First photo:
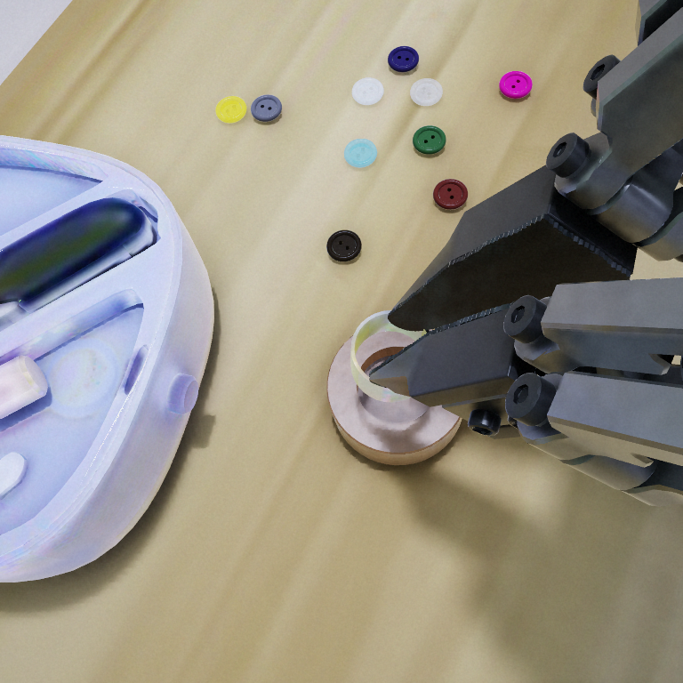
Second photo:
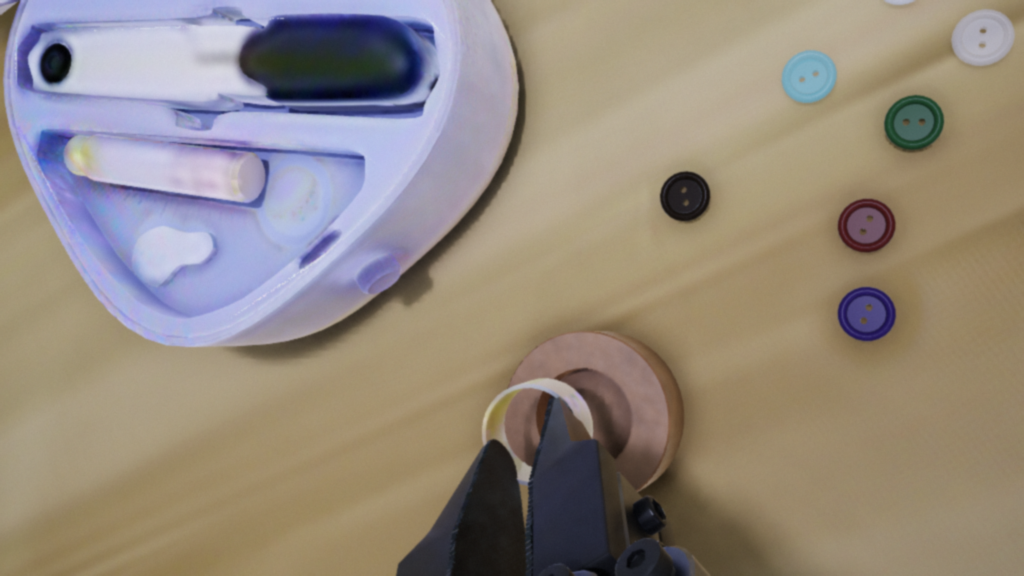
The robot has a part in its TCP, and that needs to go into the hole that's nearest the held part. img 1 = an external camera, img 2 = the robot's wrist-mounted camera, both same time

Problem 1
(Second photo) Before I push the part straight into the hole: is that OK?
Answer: No. Swing the part's tail end 4° toward the top of the picture and 3° further from the camera, pivoting on its leading end. Move the part 2 mm nearer to the camera. Then slide it straight in.
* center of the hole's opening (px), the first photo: (396, 384)
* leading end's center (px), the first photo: (390, 364)
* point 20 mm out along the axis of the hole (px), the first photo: (395, 358)
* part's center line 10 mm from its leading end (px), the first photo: (392, 349)
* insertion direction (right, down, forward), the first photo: [0.09, 0.38, 0.92]
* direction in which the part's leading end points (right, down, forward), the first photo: [0.01, 0.38, 0.93]
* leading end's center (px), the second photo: (546, 426)
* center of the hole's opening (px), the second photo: (583, 418)
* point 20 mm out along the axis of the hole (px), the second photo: (552, 426)
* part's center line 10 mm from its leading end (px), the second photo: (531, 434)
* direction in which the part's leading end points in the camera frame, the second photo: [0.32, 0.00, 0.95]
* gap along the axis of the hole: 19 mm
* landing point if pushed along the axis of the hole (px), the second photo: (575, 418)
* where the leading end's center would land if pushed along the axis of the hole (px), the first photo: (392, 388)
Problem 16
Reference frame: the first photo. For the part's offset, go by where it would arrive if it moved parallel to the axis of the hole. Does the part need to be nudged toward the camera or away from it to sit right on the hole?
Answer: Away from it
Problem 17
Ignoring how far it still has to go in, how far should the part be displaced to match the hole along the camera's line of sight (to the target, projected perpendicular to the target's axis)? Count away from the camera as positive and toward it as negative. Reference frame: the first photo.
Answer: +1 mm
